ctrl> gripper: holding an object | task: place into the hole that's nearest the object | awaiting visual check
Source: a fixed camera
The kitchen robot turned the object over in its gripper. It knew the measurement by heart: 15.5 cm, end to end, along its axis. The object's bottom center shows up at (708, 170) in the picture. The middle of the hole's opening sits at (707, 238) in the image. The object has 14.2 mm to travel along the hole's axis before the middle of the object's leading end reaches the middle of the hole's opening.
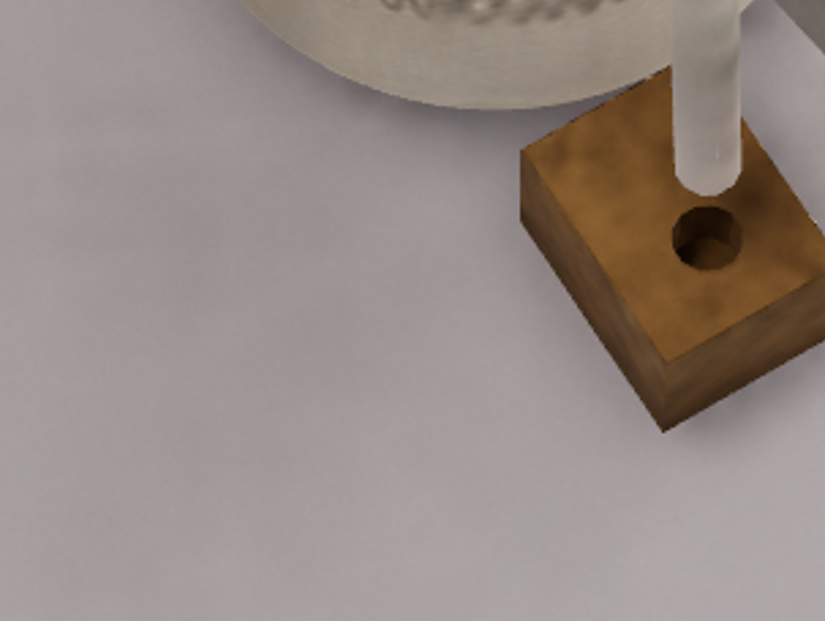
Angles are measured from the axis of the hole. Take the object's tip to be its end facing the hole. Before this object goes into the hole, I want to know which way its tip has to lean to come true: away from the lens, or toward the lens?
Away from the lens
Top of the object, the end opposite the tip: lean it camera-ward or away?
Camera-ward
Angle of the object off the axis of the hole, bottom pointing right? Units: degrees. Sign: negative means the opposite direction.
2
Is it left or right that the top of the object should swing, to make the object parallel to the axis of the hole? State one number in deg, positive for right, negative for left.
2
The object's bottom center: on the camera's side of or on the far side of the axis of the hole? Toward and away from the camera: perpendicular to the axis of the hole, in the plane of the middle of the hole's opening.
far side
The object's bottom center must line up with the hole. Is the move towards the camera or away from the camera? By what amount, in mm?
2.7 mm towards
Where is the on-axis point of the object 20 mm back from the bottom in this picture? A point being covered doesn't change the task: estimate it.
(706, 94)
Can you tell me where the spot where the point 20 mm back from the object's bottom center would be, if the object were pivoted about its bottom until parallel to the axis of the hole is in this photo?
(712, 101)
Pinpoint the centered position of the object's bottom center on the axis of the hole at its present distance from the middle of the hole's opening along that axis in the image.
(710, 191)
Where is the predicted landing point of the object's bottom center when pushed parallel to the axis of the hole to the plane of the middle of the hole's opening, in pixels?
(704, 217)
